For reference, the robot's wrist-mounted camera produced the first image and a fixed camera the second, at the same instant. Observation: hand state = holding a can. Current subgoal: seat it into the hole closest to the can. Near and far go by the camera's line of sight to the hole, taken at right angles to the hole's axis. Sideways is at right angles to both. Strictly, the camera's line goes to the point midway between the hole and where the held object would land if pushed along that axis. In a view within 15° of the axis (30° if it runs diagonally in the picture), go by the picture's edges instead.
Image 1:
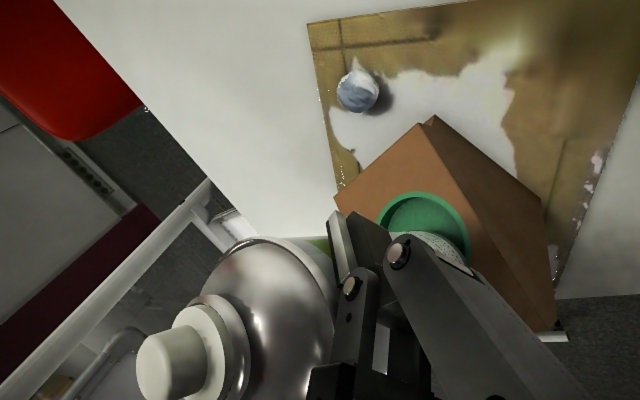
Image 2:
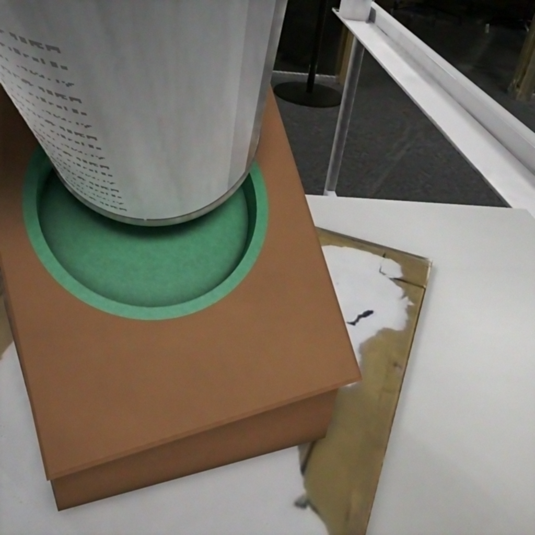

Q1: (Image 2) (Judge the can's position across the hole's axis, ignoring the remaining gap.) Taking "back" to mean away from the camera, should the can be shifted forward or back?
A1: forward

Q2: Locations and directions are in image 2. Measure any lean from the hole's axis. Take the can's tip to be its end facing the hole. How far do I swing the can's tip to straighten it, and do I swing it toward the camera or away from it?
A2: 3°, toward the camera

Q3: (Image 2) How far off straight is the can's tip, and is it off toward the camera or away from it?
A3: 3°, away from the camera

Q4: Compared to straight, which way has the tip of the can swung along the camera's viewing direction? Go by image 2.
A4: Away from the camera

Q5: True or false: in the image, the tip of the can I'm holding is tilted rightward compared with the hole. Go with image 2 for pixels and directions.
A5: True

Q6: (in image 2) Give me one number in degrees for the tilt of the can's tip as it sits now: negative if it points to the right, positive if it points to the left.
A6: -9°
